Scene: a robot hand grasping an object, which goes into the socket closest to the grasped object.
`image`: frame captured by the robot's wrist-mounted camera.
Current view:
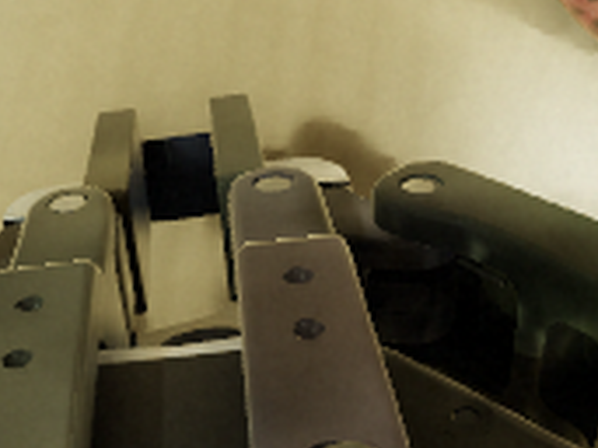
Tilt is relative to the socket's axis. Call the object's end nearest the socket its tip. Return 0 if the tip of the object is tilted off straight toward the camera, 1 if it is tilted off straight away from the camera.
0
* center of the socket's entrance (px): [205, 341]
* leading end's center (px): [189, 216]
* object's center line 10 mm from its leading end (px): [181, 162]
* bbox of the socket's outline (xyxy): [159, 327, 250, 358]
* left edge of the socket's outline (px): [159, 348]
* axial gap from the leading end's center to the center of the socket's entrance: 22.0 mm
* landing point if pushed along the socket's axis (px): [205, 329]
